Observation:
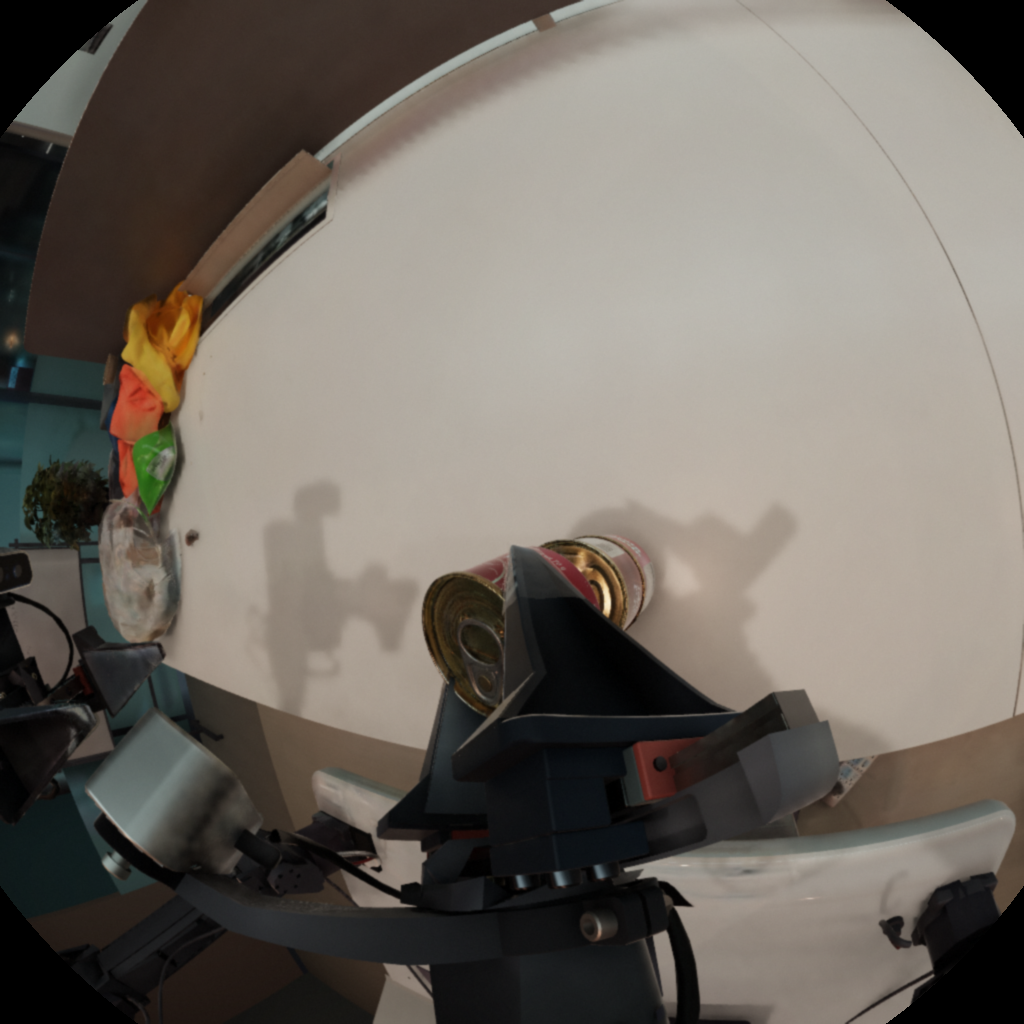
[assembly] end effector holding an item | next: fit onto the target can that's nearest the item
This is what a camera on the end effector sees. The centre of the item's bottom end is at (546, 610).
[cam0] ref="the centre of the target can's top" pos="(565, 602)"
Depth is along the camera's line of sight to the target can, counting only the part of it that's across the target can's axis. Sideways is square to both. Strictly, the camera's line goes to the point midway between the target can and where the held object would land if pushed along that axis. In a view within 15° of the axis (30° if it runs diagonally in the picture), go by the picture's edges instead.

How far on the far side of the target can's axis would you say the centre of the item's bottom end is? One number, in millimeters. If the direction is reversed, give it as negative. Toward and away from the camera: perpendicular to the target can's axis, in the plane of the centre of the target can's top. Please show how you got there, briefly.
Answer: Leading end at (546, 610), target can at (565, 602)
Gap along the axis ≈ 19.6 mm
Pushed straight on, it lands at (564, 601)
Its miss has a component of 0.0 px away from the camera
Scale that way ≈ 2.15 px/mm
Offset = 0.0 / 2.15 = 0.0 mm
Answer: 0.0

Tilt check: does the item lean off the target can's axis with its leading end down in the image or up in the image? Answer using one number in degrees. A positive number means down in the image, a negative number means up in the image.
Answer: -4

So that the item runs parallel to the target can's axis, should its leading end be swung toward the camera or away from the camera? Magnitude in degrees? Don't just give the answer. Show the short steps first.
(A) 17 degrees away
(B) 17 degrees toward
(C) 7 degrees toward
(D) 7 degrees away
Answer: Leading end at (546, 610)
30 mm back along its center line: (493, 642)
If it were straight, that would be at (509, 628)
The difference has a component of 22.4 px away from the camera
At about 2.51 px/mm, that's 22.4 / 2.51 = 8.9 mm
Its tail end leans asin(8.9 / 30) = 17° that way, so its leading end points toward the camera
Answer: A

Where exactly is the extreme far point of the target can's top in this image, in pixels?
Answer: (515, 627)

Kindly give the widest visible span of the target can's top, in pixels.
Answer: 126 px

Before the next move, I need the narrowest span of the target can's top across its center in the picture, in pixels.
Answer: 116 px

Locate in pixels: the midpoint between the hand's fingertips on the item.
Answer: (497, 604)

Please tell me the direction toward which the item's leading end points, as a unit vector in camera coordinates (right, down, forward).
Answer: [0.65, -0.20, 0.73]

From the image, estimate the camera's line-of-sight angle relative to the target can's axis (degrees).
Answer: 24 degrees

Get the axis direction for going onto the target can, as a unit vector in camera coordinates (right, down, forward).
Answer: [0.47, 0.01, 0.88]
